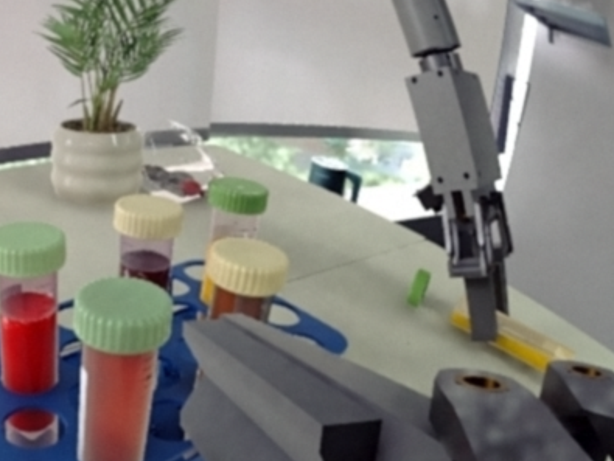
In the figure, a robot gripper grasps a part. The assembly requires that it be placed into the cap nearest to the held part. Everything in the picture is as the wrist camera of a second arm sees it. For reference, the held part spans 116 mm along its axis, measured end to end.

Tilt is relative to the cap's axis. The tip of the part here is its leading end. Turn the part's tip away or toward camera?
toward
